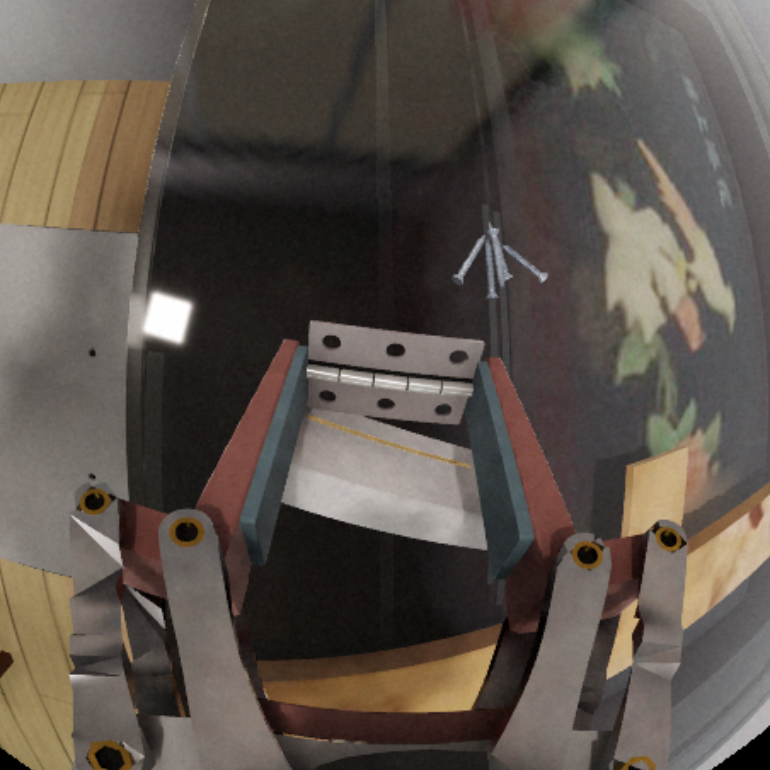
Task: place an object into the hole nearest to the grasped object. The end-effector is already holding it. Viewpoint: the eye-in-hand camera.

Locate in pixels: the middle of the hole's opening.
[393, 445]
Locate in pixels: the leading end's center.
[383, 416]
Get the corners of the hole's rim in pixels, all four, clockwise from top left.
[322, 419], [457, 461], [459, 465], [322, 423]
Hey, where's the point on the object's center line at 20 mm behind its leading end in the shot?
[392, 369]
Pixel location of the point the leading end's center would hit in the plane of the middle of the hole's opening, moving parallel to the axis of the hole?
[371, 436]
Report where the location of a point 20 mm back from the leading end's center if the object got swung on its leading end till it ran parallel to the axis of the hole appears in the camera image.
[411, 367]
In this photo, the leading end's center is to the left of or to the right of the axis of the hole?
left
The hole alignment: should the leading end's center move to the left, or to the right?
right
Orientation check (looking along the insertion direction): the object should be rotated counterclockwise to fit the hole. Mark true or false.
True
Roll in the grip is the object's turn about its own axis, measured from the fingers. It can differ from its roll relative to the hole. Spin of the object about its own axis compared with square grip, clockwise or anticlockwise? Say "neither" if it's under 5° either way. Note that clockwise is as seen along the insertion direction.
neither
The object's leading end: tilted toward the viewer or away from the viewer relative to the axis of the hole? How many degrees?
away, 15.9°
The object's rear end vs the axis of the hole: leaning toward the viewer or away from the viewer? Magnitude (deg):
toward, 15.9°
